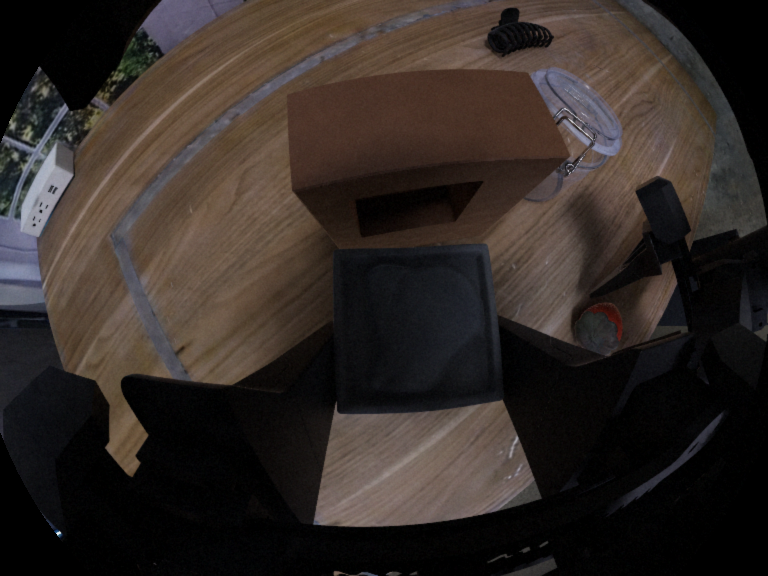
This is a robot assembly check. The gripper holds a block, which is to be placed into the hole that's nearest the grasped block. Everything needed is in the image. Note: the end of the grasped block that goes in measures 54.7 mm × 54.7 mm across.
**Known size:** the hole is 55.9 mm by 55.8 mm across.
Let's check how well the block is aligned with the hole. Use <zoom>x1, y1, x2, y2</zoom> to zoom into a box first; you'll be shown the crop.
<zoom>210, 110, 610, 510</zoom>
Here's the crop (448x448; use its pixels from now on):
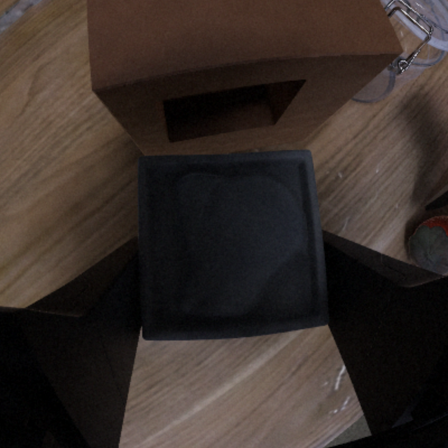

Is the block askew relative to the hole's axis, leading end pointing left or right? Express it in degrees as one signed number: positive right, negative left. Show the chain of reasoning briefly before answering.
Leading end at (221,177)
50 mm back along its center line: (229,310)
If it were straight, that would be at (244,304)
The difference has a component of 14.7 px left
At about 2.67 px/mm, that's 14.7 / 2.67 = 5.5 mm
Its back end leans asin(5.5 / 50) = 6° that way, so its leading end points right
Answer: +6

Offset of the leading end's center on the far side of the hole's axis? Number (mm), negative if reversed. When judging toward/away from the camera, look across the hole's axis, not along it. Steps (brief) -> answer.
Leading end at (221,177), hole at (227,115)
Gap along the axis ≈ 27.3 mm
Pushed straight in, it lands at (207,111)
Its miss has a component of 7.7 px to the near side
Scale that way ≈ 0.79 px/mm
Offset = 7.7 / 0.79 = 9.7 mm
Answer: -9.7

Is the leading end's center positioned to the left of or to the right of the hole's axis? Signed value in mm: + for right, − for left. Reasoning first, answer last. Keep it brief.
Leading end at (221,177), hole at (227,115)
Gap along the axis ≈ 27.3 mm
Pushed straight in, it lands at (207,111)
Its miss has a component of 18.5 px left
Scale that way ≈ 2.4 px/mm
Offset = 18.5 / 2.4 = 7.7 mm
Answer: -7.7

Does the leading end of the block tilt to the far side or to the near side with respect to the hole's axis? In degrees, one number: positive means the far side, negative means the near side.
+10

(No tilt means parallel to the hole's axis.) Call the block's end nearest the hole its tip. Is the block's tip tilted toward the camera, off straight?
No.
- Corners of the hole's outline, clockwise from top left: (153,102), (307,79), (275,125), (169,143)
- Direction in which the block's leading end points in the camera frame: [-0.05, -0.97, 0.25]
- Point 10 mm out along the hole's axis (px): (232,136)
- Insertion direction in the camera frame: [-0.18, -0.98, 0.08]
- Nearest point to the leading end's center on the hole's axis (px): (240,176)
